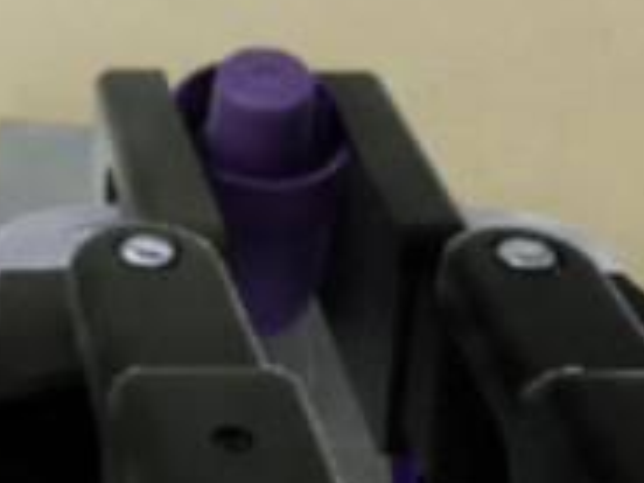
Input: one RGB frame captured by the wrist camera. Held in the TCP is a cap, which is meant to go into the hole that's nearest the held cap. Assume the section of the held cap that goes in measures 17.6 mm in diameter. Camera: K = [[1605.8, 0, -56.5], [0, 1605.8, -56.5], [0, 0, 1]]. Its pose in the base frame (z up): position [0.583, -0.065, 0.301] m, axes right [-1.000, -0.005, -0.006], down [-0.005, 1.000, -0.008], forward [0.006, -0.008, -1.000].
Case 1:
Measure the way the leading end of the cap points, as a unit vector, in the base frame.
[-0.01, 0.79, -0.61]
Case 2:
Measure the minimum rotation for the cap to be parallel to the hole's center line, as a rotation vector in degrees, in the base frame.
[5, 0, -1]
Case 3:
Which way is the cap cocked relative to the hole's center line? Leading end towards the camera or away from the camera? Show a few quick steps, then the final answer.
If it were straight, the cap would be seen about 47° from end-on
It's seen about 42° from end-on
Its rear end leans 47 - 42 = 5° towards the camera, so its leading end points away from the camera
Answer: away
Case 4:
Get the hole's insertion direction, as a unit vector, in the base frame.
[0.00, 0.84, -0.54]
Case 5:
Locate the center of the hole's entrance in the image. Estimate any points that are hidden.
(223, 355)
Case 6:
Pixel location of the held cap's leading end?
(237, 280)
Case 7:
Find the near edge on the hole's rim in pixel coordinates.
(214, 424)
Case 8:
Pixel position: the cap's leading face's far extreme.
(244, 226)
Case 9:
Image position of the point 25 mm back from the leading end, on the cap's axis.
(262, 106)
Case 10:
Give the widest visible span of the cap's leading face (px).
155 px
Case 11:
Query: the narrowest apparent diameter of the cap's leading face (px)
114 px
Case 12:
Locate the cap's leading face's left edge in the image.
(161, 267)
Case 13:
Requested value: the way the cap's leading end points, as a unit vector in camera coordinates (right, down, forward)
[0.01, 0.80, 0.60]
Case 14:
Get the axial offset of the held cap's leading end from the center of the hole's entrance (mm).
10.9 mm
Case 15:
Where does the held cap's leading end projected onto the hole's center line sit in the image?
(233, 282)
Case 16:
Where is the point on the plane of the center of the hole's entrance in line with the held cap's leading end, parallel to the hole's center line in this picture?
(227, 354)
